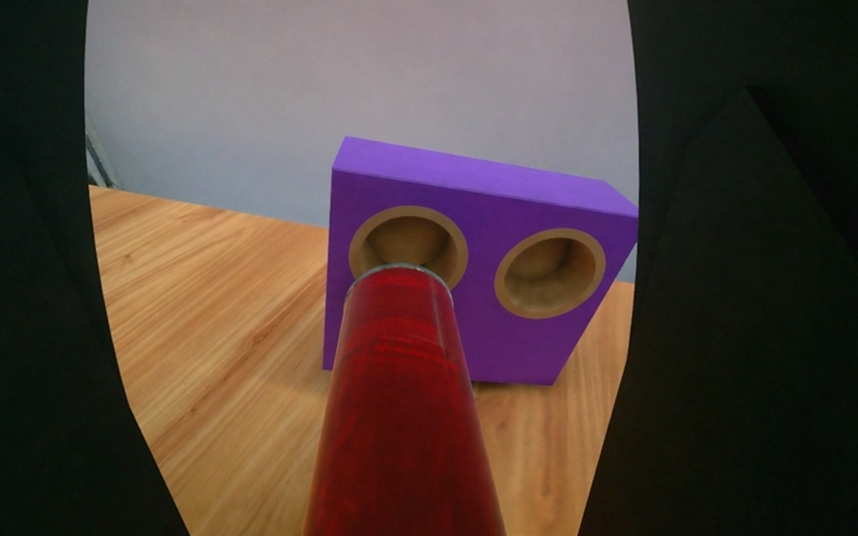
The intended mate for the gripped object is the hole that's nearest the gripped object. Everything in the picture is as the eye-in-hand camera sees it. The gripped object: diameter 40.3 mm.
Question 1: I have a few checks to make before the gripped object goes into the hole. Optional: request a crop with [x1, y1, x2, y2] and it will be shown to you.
[130, 96, 570, 536]
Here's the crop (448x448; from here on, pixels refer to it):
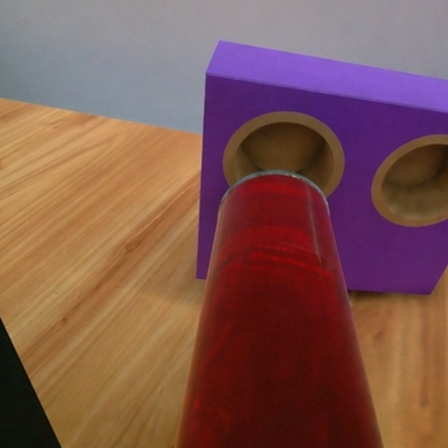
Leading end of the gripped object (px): (274, 217)
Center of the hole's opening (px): (284, 167)
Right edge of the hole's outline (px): (334, 165)
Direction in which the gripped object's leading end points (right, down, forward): [-0.08, -0.50, 0.86]
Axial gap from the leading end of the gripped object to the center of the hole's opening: 25 mm
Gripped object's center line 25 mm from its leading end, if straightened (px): (274, 270)
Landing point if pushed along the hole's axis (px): (274, 178)

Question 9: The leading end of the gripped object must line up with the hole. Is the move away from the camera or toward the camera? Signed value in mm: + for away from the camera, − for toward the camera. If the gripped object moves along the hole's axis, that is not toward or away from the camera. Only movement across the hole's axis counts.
-6

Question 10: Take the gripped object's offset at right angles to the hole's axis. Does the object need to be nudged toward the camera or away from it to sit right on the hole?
Toward it

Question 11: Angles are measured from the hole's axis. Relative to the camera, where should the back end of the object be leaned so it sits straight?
Away from the camera

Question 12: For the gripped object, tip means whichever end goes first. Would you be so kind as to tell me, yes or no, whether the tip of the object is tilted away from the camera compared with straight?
Yes
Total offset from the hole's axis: 7 mm
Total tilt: 4°
